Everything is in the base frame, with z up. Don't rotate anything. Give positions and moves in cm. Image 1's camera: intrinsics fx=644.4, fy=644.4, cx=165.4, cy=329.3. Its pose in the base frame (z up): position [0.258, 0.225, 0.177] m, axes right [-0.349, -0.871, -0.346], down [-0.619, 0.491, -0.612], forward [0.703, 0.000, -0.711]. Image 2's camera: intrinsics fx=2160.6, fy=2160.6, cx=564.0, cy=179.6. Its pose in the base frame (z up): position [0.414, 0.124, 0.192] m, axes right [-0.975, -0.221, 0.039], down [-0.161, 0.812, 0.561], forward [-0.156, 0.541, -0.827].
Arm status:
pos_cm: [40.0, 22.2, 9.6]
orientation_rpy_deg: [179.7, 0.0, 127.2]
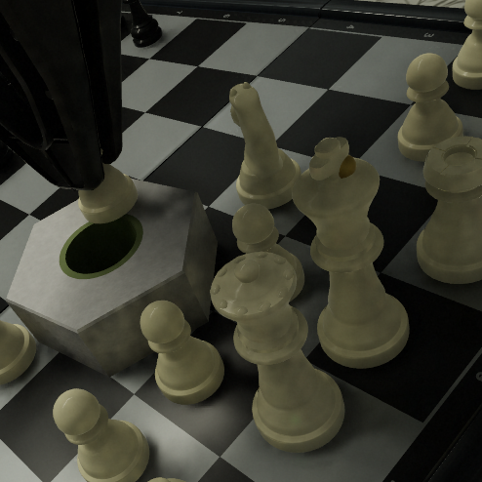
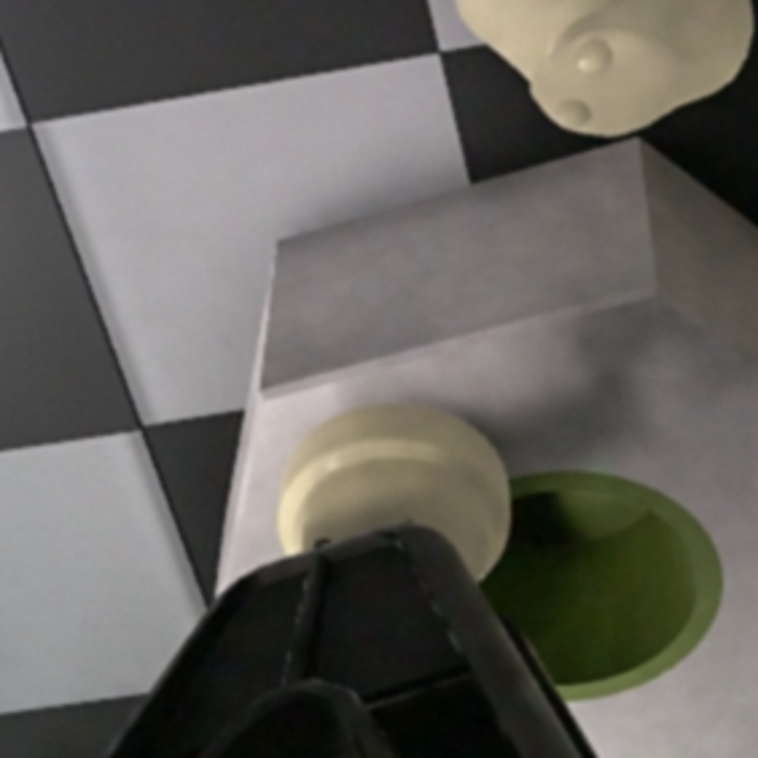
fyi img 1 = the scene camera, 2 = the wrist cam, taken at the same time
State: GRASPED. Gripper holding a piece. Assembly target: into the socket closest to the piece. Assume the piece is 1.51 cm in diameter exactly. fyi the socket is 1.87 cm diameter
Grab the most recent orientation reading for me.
[179.7, 0.0, 127.2]
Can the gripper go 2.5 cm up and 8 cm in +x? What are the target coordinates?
[48.0, 22.2, 12.1]
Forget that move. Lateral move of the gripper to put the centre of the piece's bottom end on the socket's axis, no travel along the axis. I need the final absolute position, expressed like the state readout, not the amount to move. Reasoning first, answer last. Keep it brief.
Now at [40.0, 22.2, 9.6]
Move by [-1.3, 0.7, 0.0]
x: 40.0 - 1.3 = 38.7
y: 22.2 + 0.7 = 22.9
z: 9.6 + 0.0 = 9.6
Answer: [38.7, 22.9, 9.6]
